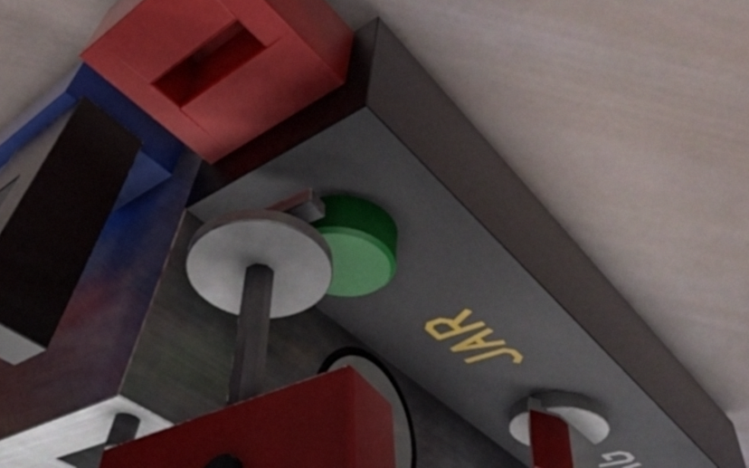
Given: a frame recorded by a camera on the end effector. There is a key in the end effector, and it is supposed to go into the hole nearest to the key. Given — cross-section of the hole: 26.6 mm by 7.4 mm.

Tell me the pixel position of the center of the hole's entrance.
(206, 66)
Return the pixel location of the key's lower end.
(266, 214)
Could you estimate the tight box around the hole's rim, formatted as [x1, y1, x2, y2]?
[151, 20, 264, 107]
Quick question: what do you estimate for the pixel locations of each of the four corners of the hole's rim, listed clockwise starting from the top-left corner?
(151, 84), (236, 20), (264, 47), (178, 107)
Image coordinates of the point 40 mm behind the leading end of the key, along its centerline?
(244, 400)
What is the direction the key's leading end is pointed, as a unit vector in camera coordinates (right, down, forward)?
[0.01, -0.65, 0.76]
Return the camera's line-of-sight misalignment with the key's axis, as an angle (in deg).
44.2 deg
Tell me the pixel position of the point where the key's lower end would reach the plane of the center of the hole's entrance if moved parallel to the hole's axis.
(289, 124)
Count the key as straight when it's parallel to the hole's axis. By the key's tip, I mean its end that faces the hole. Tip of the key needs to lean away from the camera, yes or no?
No
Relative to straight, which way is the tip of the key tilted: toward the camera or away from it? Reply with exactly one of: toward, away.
away
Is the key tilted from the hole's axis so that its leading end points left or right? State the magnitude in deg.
left, 4.5 deg
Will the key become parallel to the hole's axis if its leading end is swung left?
no
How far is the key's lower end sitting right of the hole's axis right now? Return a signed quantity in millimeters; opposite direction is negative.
20
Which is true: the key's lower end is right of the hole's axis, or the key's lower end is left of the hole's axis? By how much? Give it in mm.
right, 20 mm
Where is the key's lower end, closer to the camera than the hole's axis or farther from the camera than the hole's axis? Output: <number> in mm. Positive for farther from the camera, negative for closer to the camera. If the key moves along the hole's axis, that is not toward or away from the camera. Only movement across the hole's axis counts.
8
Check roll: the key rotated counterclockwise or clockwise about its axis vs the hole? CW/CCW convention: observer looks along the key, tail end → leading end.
clockwise
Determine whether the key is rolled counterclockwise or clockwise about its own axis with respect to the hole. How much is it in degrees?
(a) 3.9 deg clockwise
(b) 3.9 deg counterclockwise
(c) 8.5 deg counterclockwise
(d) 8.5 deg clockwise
d
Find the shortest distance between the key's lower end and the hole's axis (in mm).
22 mm
